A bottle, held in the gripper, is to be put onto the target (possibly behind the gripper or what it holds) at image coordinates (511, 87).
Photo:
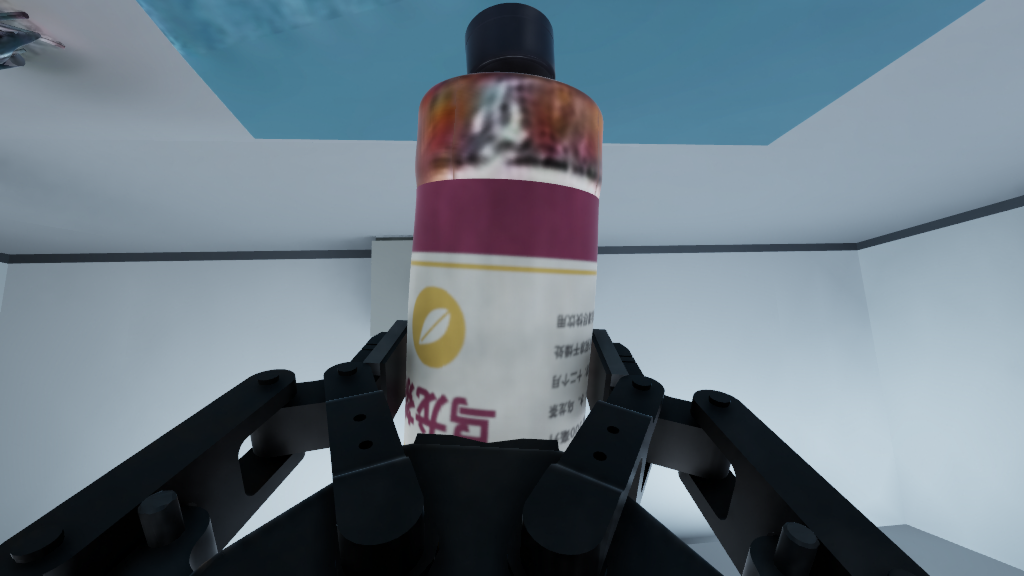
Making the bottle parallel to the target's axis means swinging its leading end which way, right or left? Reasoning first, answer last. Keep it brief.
Leading end at (511, 108)
50 mm back along its center line: (503, 251)
If it were straight, that would be at (517, 247)
The difference has a component of 14.7 px left
At about 2.91 px/mm, that's 14.7 / 2.91 = 5.1 mm
Its tail end leans asin(5.1 / 50) = 6° that way, so its leading end points right
So: Left
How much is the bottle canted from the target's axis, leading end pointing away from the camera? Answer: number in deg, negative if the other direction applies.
-12
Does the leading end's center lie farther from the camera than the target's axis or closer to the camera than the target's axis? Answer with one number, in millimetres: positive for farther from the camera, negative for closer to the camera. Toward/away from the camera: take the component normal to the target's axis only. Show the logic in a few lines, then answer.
Leading end at (511, 108), target at (511, 87)
Gap along the axis ≈ 5.8 mm
Pushed straight on, it lands at (510, 93)
Its miss has a component of 5.5 px farther from the camera
Scale that way ≈ 1.84 px/mm
Offset = 5.5 / 1.84 = 3.0 mm
So: 3.0
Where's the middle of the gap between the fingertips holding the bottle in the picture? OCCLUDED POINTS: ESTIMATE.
(500, 348)
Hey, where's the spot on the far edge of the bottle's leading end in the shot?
(514, 135)
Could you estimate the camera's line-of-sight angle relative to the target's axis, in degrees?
55°
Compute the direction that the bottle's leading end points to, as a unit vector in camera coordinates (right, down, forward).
[0.06, -1.00, -0.06]
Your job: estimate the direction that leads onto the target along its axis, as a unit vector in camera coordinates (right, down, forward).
[-0.04, -0.99, 0.16]
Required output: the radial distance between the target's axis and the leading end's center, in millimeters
3.0 mm
